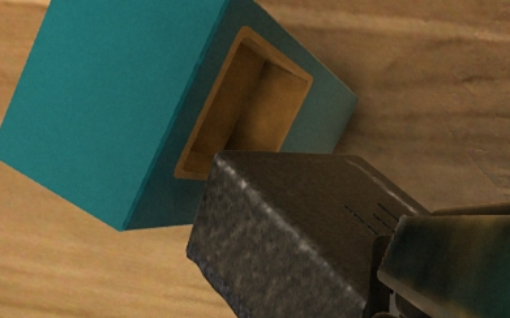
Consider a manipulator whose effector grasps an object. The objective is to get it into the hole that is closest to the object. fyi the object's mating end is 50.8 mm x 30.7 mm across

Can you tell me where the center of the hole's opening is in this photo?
[254, 120]
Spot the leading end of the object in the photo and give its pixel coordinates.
[275, 197]
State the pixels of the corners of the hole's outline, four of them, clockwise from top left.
[244, 33], [309, 82], [261, 179], [179, 172]
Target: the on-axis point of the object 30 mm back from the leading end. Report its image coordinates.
[343, 263]
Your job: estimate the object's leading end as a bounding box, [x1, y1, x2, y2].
[181, 146, 356, 249]
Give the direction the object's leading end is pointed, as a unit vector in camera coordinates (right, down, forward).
[-0.63, -0.59, 0.51]
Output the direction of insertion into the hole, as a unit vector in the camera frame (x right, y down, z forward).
[-0.86, -0.49, 0.12]
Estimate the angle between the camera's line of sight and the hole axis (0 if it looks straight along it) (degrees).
68 degrees
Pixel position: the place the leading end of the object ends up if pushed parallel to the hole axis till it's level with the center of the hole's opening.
[225, 169]
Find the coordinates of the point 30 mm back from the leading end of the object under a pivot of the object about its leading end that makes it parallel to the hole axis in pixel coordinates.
[370, 251]
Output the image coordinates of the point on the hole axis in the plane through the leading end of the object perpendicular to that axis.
[304, 147]
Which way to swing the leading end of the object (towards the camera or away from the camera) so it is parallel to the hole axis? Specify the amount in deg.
towards, 25 degrees
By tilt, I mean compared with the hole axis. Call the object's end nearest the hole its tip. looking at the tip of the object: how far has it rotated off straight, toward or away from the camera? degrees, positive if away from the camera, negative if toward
+25°
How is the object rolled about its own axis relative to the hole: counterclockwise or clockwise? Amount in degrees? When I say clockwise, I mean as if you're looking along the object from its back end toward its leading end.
counterclockwise, 18 degrees
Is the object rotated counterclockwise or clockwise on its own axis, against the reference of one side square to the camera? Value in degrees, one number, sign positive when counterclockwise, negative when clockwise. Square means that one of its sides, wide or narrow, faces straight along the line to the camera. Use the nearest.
34
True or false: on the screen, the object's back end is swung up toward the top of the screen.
False
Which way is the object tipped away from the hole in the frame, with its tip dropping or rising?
rising
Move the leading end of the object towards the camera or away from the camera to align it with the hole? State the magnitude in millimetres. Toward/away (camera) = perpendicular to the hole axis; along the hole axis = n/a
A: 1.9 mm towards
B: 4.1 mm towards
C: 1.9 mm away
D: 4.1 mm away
C
